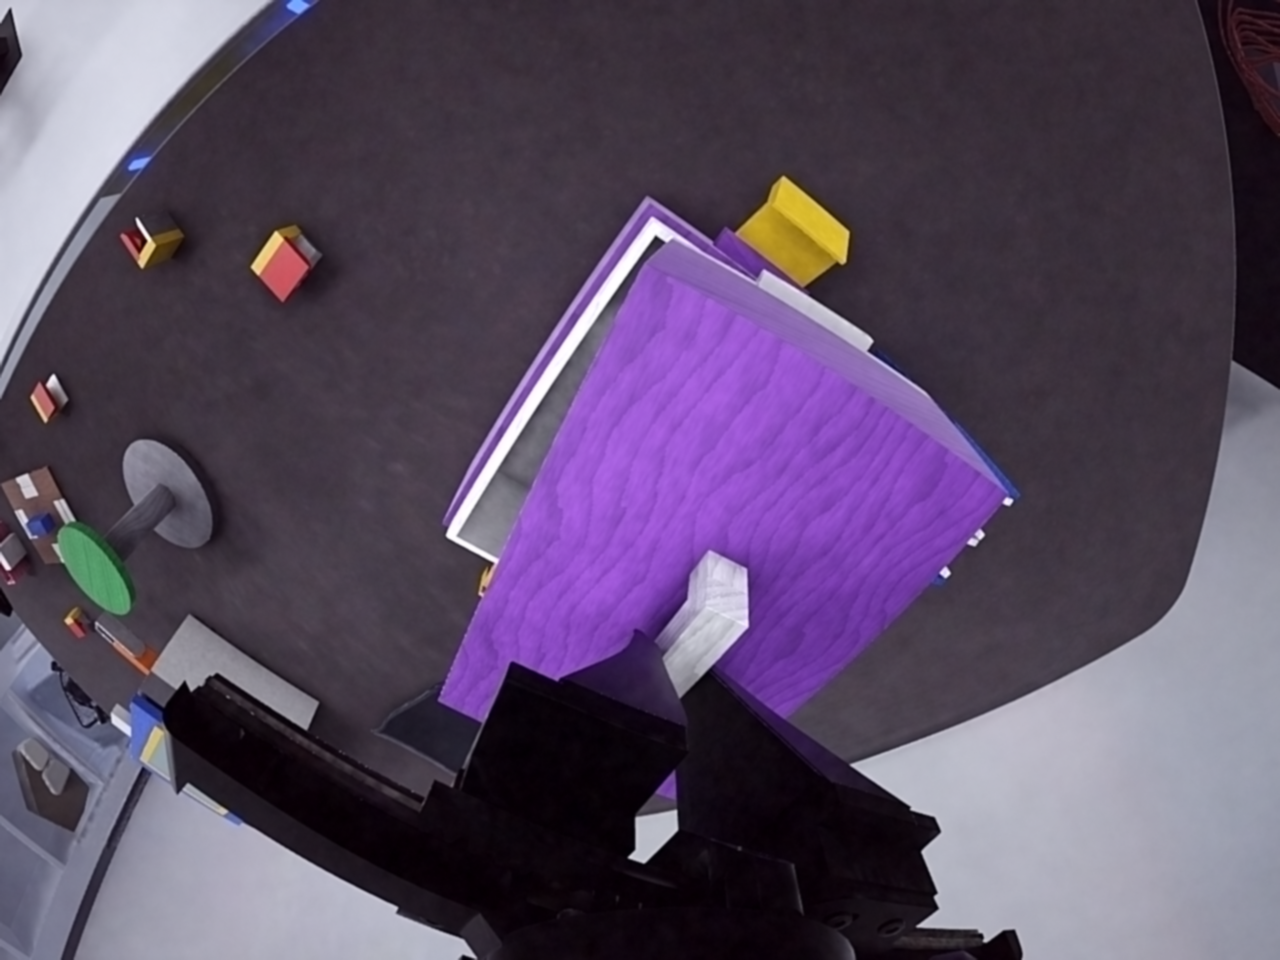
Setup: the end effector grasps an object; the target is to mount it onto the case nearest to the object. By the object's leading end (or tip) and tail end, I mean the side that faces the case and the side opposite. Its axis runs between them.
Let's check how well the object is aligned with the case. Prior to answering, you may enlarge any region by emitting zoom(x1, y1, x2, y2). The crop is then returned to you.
zoom(380, 80, 1100, 800)
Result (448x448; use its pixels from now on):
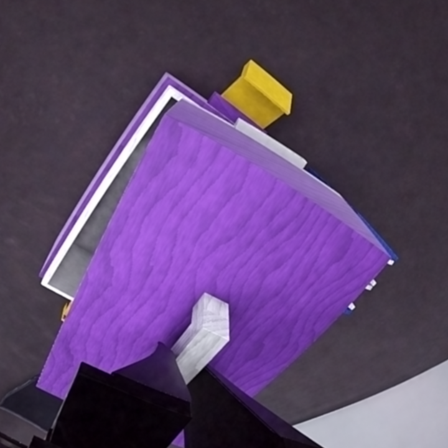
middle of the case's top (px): (157, 237)
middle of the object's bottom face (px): (191, 262)
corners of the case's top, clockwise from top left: (169, 87), (296, 183), (150, 340), (40, 284)
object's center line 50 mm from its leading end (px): (184, 310)
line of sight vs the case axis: 30°
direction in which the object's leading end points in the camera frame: [0.14, -0.48, 0.86]
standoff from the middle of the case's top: 14 mm
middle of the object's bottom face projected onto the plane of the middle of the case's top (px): (189, 250)
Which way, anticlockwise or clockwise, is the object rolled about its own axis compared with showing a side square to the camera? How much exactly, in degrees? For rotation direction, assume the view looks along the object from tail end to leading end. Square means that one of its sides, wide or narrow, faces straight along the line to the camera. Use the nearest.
clockwise, 23°
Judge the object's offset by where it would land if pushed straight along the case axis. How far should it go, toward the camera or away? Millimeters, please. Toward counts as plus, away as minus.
+11 mm
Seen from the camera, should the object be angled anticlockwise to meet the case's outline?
No
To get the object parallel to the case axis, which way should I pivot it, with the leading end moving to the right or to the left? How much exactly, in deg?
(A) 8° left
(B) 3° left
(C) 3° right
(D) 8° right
A
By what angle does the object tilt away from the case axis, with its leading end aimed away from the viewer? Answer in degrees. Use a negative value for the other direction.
3
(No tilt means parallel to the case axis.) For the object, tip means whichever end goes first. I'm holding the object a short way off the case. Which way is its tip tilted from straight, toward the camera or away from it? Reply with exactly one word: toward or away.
away
